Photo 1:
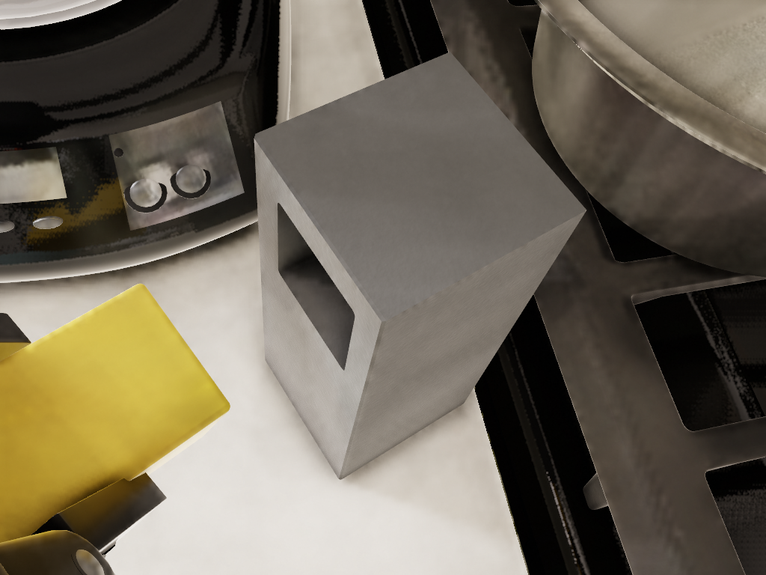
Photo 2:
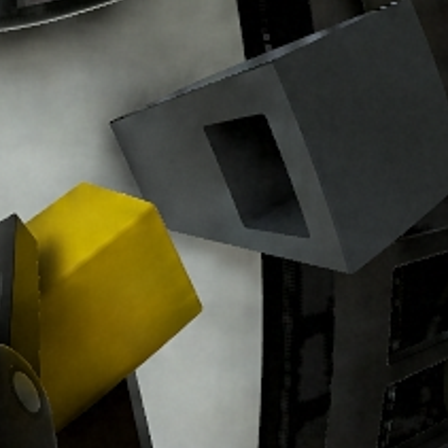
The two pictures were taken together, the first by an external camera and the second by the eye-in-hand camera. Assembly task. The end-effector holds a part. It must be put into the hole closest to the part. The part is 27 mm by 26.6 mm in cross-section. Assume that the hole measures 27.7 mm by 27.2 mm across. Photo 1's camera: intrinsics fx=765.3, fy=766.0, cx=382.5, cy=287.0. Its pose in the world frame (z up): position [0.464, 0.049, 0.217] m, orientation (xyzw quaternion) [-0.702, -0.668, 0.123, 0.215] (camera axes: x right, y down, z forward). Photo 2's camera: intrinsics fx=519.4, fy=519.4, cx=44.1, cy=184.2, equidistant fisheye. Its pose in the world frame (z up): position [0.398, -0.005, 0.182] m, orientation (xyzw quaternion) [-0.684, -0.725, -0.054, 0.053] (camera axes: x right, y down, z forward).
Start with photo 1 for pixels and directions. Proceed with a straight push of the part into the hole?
Not yet. Tilt the part's back end 5.3° up in the image and 10.3° farther from the camera, pivoting on its leading end. Turn it 14.2° counterclockwise, as seen from its back end. Then slide it straight in.
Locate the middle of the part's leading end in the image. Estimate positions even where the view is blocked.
(177, 362)
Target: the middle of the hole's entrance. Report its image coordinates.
(312, 290)
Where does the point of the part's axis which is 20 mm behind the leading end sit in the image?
(77, 426)
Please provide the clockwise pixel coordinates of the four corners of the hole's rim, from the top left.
(277, 200), (355, 314), (344, 372), (278, 271)
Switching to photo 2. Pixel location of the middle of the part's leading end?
(142, 242)
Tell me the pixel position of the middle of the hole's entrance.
(253, 177)
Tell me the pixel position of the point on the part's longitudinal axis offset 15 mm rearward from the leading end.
(85, 287)
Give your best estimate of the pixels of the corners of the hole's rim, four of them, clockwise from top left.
(202, 126), (264, 112), (311, 239), (243, 227)
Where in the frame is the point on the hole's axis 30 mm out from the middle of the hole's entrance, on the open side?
(137, 241)
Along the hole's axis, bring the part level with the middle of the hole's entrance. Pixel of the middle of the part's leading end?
(254, 179)
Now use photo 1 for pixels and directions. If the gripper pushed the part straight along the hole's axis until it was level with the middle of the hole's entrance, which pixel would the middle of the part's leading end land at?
(313, 292)
